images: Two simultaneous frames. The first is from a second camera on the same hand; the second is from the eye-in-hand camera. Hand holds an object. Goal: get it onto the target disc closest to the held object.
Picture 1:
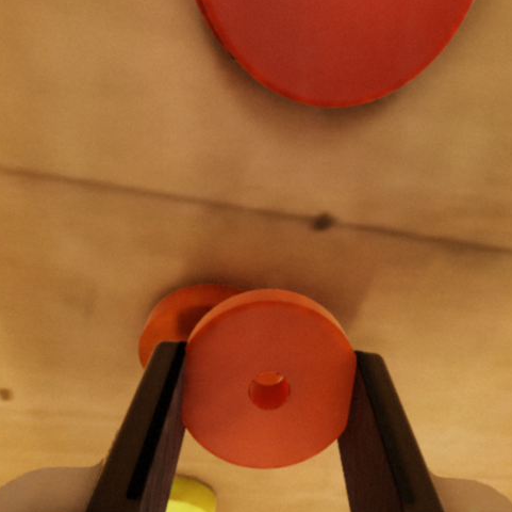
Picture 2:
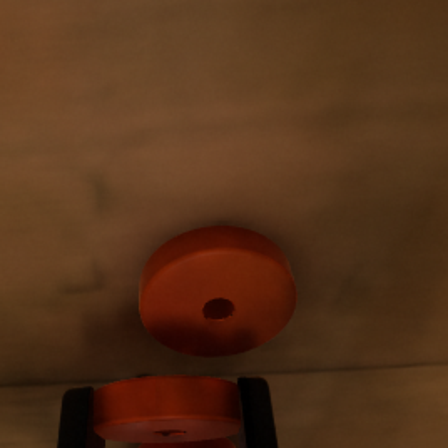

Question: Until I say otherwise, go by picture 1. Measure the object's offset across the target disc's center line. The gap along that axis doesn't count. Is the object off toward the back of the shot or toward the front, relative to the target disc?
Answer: Toward the front
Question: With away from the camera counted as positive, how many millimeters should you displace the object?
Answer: 14.6 mm
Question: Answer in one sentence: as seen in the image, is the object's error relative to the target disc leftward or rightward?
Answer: Its error is rightward.
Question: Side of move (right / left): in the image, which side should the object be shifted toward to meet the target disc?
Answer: Left
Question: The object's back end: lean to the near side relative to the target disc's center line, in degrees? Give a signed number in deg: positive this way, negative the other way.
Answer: 22
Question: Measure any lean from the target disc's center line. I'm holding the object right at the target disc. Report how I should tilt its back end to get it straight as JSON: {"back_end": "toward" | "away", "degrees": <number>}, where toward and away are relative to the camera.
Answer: {"back_end": "away", "degrees": 22}
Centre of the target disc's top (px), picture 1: (212, 362)
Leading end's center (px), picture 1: (268, 368)
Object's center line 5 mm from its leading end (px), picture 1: (269, 380)
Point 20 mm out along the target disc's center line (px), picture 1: (197, 433)
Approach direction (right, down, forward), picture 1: [-0.01, -0.57, 0.82]
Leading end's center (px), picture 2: (167, 393)
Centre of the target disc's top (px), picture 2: (218, 309)
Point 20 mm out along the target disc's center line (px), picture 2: (228, 379)
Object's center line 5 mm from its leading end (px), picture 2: (168, 414)
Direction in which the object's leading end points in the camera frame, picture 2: [-0.03, -0.90, 0.44]
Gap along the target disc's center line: 12.6 mm
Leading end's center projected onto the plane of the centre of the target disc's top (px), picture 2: (166, 351)
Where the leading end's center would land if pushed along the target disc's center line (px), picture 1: (271, 327)
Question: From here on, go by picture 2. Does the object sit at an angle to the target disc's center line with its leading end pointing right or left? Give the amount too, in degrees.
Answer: 2° right
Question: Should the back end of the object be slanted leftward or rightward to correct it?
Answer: It should be slanted rightward.
